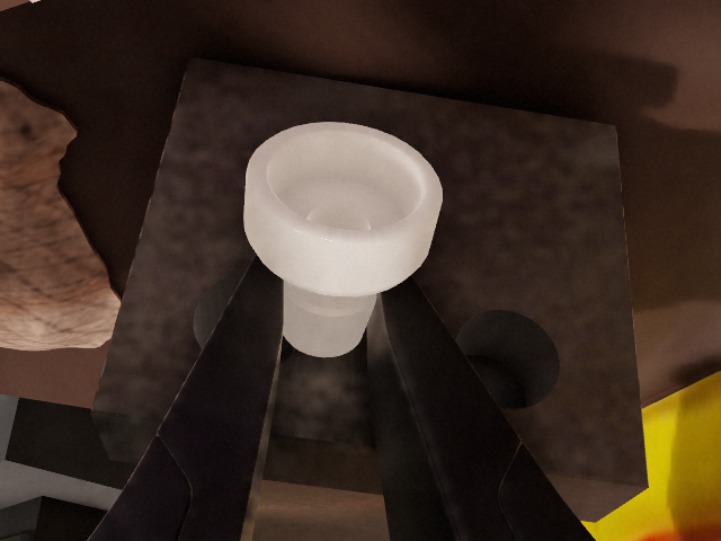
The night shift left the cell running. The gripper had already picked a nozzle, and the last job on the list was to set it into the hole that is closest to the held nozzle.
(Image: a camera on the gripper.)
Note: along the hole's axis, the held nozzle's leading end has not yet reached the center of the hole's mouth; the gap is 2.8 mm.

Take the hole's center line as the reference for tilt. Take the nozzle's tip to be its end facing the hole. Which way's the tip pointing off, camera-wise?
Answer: Toward the camera.
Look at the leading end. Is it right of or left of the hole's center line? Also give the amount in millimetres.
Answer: Right, 10.8 mm
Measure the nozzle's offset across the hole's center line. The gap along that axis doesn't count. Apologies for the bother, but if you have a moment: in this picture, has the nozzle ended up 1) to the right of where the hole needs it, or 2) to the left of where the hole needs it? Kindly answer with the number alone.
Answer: 1
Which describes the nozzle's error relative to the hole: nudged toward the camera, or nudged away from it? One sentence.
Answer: It's nudged toward the camera.
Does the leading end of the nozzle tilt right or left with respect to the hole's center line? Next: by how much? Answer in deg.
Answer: 0 deg
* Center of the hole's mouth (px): (249, 321)
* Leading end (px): (321, 328)
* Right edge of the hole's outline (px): (304, 327)
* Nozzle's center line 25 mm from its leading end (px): (343, 196)
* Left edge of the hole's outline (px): (193, 315)
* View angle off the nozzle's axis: 42 deg
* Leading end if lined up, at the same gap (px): (249, 312)
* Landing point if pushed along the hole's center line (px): (320, 337)
